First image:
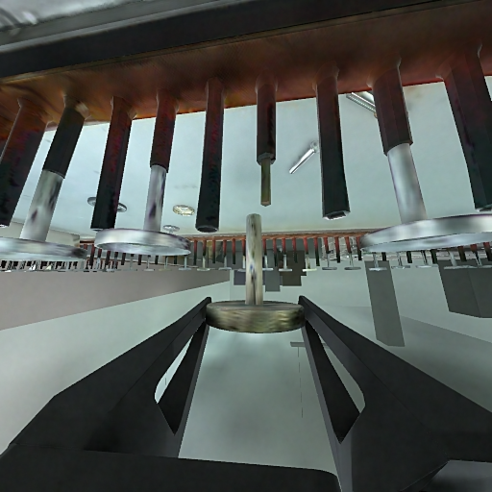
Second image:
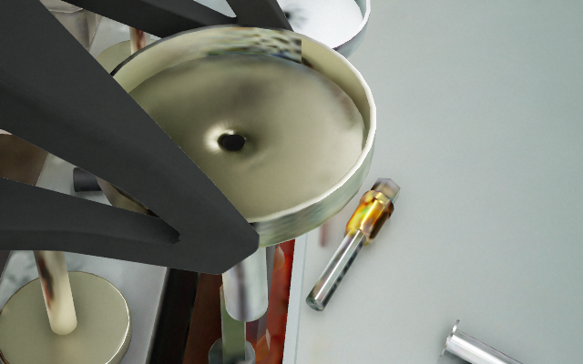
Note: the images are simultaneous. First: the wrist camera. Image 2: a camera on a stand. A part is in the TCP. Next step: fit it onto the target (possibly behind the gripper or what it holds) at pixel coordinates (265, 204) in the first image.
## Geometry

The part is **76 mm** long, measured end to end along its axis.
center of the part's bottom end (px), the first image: (253, 217)
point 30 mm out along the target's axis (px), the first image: (267, 241)
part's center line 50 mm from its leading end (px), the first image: (254, 279)
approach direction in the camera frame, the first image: [0.00, -0.98, 0.19]
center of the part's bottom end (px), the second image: (246, 303)
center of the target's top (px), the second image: (232, 290)
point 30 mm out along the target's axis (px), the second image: (236, 228)
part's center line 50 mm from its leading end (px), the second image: (237, 189)
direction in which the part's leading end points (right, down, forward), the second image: [0.01, 0.67, 0.74]
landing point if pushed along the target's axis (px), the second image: (245, 319)
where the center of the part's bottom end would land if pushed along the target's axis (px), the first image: (253, 207)
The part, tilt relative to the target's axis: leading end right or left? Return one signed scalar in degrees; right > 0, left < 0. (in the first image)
0
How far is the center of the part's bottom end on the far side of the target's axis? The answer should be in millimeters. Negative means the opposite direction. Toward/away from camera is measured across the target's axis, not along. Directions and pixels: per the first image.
5
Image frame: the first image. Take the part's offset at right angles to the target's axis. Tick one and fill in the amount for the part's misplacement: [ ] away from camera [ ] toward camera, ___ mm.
Away from camera, 5 mm
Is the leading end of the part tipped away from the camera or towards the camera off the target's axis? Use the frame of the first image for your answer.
away
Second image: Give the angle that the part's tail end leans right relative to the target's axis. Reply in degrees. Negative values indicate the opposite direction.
-5
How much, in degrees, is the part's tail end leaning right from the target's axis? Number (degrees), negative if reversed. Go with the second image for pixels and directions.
-5
